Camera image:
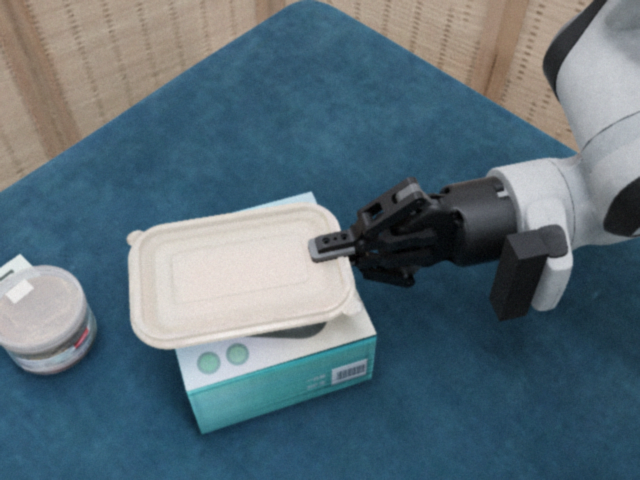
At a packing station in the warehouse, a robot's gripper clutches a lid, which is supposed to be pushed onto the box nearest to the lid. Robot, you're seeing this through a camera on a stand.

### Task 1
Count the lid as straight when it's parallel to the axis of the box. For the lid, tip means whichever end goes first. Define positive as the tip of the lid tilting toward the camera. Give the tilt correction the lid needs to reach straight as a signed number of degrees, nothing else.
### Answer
-4

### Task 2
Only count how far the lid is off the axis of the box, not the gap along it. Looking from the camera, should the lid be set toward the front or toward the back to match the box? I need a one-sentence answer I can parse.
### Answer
It should be set toward the back.

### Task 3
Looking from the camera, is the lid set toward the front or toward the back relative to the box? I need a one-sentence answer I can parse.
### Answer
It is set toward the front.

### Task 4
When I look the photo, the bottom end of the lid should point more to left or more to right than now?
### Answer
left

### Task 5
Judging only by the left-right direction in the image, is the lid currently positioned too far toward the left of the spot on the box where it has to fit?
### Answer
Yes

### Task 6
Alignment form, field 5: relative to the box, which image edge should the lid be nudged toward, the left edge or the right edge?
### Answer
Right edge

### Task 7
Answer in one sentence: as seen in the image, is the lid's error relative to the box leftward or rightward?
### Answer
Its error is leftward.

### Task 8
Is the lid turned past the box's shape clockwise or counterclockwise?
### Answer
clockwise

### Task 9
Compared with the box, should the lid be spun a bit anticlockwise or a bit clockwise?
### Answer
anticlockwise
